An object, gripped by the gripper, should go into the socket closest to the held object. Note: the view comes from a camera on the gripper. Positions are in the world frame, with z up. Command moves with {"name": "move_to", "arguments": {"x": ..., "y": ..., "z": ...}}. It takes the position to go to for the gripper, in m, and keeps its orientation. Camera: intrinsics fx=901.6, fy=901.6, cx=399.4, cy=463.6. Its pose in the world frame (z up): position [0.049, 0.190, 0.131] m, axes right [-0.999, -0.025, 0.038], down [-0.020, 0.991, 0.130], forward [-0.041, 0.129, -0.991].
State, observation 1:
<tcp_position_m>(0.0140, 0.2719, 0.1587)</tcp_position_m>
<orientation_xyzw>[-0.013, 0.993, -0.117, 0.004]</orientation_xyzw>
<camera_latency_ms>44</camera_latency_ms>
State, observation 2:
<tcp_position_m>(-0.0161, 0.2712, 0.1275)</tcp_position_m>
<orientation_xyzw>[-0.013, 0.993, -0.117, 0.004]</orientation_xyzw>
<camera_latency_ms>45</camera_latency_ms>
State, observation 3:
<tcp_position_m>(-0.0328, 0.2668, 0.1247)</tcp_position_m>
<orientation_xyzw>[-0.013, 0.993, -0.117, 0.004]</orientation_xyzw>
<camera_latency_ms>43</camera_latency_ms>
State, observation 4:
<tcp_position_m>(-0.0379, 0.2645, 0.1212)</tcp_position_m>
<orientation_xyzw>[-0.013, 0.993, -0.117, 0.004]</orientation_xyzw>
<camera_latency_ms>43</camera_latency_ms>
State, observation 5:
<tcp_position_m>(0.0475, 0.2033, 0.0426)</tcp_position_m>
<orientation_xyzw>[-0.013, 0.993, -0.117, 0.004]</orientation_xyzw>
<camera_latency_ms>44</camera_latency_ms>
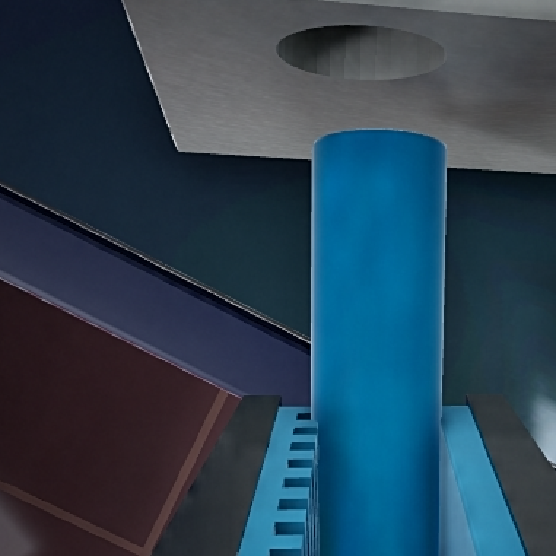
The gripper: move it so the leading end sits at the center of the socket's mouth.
{"name": "move_to", "arguments": {"x": 0.0492, "y": 0.1967, "z": 0.0456}}
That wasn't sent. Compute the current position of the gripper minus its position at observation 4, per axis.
(0.0854, -0.0612, -0.0786)
